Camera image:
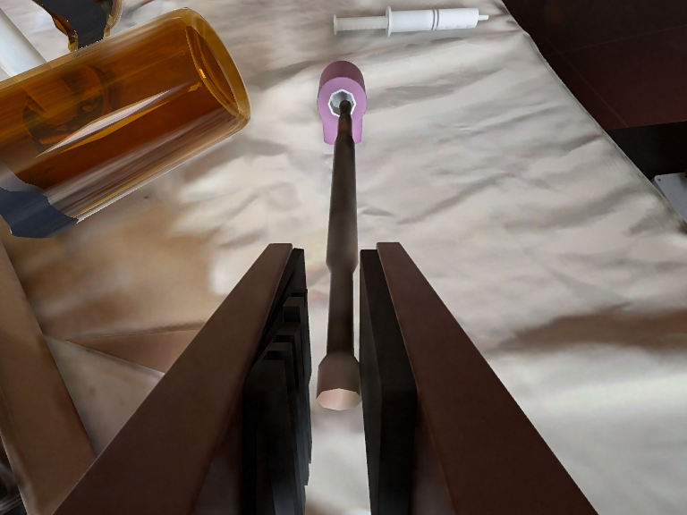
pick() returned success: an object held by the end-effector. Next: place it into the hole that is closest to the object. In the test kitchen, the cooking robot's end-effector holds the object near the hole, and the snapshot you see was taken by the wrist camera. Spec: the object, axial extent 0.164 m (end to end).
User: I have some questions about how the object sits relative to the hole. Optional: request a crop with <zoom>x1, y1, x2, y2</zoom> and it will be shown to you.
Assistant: <zoom>300, 80, 400, 180</zoom>
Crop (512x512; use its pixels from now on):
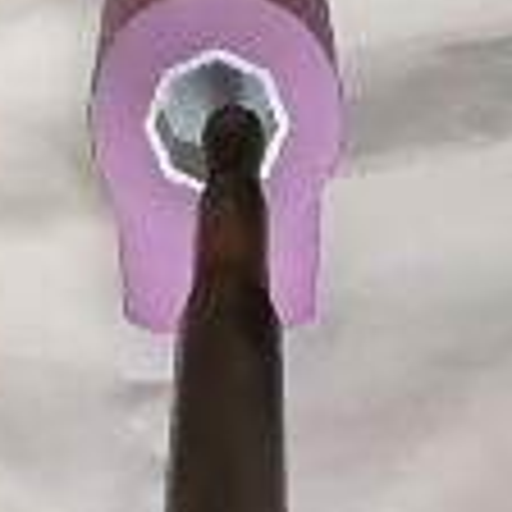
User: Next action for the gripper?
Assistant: It's lined up and straight, so guide it straight in.
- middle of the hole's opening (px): x=216, y=125
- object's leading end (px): x=233, y=134
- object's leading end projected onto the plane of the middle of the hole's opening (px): x=233, y=125
